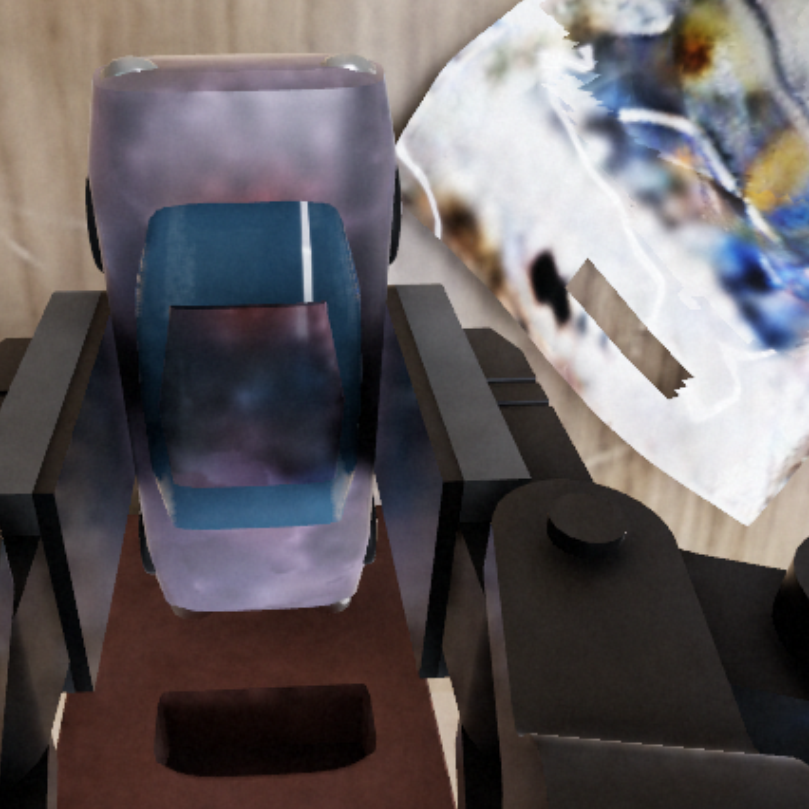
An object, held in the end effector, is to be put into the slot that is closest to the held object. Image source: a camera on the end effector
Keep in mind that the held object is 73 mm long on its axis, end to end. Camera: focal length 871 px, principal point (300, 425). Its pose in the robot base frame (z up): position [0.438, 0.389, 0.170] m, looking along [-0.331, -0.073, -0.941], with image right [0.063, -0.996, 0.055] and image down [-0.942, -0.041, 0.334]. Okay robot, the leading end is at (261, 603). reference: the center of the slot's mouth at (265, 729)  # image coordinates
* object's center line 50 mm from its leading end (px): (248, 283)
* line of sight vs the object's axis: 40°
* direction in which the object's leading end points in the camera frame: [0.00, 0.78, 0.63]
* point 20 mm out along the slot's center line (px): (262, 631)
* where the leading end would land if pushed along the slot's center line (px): (264, 675)
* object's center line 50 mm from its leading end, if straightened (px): (251, 269)
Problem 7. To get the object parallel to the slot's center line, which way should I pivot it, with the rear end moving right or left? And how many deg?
0°
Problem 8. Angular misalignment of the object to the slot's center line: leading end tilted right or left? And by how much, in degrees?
0°
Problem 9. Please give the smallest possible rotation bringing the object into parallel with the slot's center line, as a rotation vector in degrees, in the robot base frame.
[0, 4, 0]
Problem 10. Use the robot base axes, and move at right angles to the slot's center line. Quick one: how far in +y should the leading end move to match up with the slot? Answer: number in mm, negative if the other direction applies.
-0.2
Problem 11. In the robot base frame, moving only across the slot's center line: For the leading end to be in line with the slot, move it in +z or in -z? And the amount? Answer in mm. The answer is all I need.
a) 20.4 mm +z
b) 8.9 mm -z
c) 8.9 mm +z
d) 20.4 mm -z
c
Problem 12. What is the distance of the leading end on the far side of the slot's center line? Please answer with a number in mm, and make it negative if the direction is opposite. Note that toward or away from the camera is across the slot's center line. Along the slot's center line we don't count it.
9.3
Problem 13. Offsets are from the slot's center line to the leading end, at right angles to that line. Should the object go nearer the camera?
Yes
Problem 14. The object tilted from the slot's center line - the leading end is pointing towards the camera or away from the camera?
away
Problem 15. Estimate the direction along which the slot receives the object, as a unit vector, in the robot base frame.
[-0.96, -0.07, -0.27]
